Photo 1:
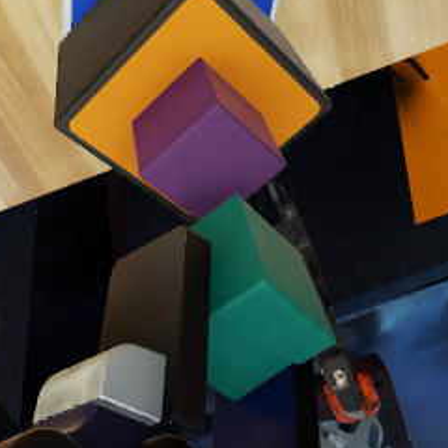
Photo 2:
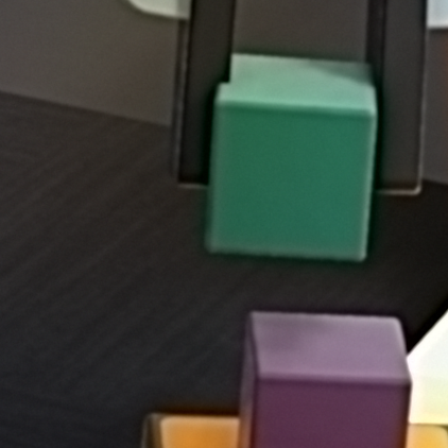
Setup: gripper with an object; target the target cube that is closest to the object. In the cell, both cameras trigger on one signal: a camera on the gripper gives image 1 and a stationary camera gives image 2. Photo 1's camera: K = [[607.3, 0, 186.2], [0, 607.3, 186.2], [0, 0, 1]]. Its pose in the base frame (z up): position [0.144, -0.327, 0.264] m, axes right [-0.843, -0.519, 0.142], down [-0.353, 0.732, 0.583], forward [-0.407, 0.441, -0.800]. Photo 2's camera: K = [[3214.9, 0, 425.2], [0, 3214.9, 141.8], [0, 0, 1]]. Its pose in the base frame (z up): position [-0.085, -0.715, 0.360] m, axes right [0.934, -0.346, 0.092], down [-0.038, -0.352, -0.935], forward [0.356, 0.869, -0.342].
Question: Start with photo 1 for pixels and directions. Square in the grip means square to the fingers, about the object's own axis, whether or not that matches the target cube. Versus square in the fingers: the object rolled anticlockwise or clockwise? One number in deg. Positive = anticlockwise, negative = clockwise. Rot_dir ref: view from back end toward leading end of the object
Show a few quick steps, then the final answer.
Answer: Across its leading end, its midline runs from (181, 285) to (270, 224)
Square in the fingers, that would run from (184, 287) to (267, 221)
So it's rolled about 5° clockwise
Answer: -5
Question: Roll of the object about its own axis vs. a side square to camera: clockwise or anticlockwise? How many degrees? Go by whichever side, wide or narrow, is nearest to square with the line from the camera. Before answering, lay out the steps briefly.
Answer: Across its leading end, its midline runs from (181, 285) to (270, 224)
Square to the camera, that would run from (169, 269) to (280, 241)
So it's rolled about 27° anticlockwise
Answer: Anticlockwise, 27 degrees
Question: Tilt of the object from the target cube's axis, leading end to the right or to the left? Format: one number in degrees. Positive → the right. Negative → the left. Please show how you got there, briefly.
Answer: Leading end at (224, 255)
20 mm back along its center line: (243, 326)
If it were straight, that would be at (244, 325)
The difference has a component of 1.6 px to the left
At about 5.16 px/mm, that's 1.6 / 5.16 = 0.3 mm
Its back end leans asin(0.3 / 20) = 1° that way, so its leading end points to the right
Answer: 1
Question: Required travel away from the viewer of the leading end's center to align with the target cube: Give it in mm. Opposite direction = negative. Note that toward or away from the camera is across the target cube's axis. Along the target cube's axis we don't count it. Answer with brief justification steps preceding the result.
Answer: Photo 1: leading end at (224, 255), target cube at (214, 171)
Photo 2: leading end at (285, 229), target cube at (329, 344)
Let g be the gap along the axis, d the offset away from photo 1's camera, and s the offset to the right in photo 1
s ≈ -3.2 mm
In photo 1 it looks 18.3 mm out along the axis: 0.59 g + 0.81 d + 0.02 s = 18.3
In photo 2 it looks 17.8 mm out along the axis: 0.92 g + 0.16 d - 0.37 s = 17.8
Solving: g = 16.2 mm, d = 10.9 mm
Answer: -10.9
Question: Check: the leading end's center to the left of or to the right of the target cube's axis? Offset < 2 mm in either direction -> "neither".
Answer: Left
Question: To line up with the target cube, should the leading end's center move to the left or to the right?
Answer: Right
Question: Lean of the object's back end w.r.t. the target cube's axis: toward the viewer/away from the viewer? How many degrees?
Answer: Away, 1 degree
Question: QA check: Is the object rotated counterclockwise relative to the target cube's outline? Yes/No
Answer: No
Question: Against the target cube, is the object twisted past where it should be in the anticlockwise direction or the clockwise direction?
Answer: clockwise
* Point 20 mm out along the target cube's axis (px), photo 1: (231, 226)
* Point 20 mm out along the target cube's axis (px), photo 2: (339, 229)
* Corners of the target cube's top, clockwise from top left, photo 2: (246, 309), (399, 316), (415, 381), (254, 374)
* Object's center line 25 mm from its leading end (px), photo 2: (296, 82)
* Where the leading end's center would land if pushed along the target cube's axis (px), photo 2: (277, 322)
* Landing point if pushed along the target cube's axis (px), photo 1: (211, 209)
